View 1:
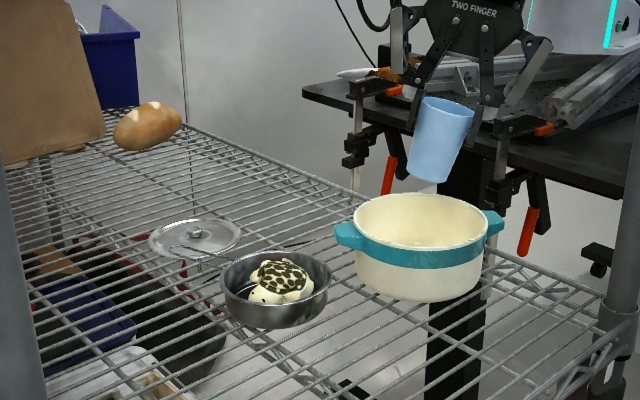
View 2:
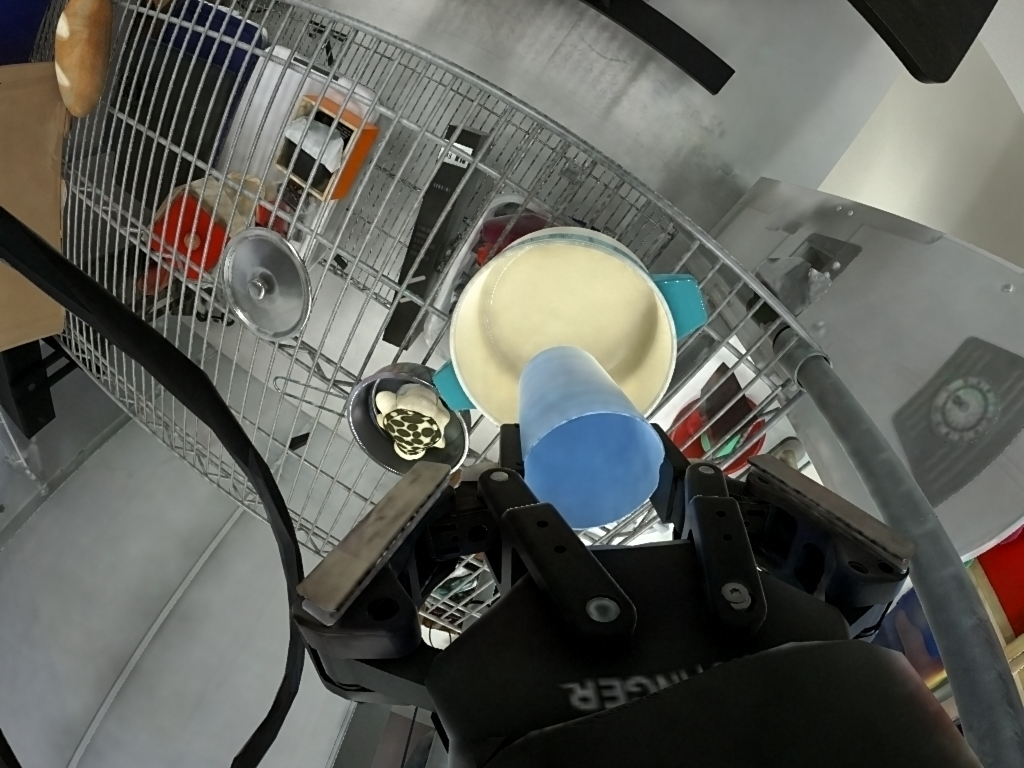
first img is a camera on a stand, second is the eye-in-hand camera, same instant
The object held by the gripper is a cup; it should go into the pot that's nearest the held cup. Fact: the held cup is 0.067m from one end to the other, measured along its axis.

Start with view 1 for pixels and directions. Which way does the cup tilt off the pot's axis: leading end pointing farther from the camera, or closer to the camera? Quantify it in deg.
closer, 2°

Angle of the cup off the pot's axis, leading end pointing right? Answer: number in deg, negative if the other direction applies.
-14

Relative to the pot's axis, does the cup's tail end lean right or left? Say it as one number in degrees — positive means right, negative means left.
14

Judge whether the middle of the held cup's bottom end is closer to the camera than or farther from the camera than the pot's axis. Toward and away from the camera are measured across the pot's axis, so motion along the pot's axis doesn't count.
farther

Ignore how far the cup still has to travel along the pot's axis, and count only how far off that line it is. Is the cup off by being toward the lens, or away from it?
Away from the lens, 6.0 mm.

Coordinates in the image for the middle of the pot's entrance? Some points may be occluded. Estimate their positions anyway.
(420, 217)

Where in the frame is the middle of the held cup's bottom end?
(425, 174)

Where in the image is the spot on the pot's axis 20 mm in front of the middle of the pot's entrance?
(421, 198)

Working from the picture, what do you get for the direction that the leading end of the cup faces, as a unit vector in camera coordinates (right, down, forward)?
[-0.24, 0.89, 0.38]

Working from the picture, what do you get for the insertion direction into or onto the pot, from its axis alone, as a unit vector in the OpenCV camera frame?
[0.00, 0.92, 0.39]

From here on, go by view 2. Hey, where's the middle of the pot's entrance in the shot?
(561, 355)

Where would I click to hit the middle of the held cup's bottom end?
(560, 383)

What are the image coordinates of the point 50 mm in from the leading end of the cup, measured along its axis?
(584, 447)

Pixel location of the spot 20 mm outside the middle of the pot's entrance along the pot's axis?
(558, 373)

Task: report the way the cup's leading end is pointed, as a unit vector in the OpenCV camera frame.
[-0.07, -0.45, 0.89]

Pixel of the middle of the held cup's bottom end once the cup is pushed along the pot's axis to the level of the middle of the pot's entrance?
(566, 344)

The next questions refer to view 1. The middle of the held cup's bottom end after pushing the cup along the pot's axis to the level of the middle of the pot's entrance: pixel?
(423, 215)

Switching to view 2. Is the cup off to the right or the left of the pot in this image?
The right

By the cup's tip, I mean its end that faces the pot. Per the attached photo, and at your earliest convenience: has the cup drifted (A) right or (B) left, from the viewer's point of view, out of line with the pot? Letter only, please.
A
